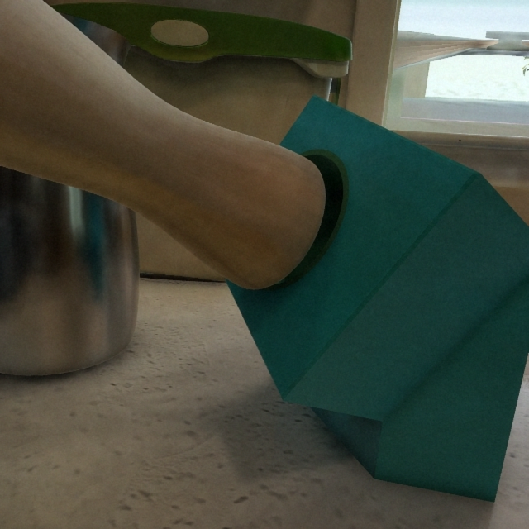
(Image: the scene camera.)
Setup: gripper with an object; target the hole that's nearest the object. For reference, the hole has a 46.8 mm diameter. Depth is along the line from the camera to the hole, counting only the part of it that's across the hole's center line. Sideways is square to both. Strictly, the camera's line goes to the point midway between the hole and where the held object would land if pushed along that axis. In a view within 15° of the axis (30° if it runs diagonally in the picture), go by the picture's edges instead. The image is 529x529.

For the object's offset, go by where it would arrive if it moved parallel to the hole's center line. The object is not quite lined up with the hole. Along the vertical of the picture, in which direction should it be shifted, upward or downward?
Upward
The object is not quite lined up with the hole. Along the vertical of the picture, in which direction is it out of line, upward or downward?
Downward
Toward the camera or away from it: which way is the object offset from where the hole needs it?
Toward
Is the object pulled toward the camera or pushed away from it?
pulled
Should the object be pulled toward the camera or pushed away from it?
pushed
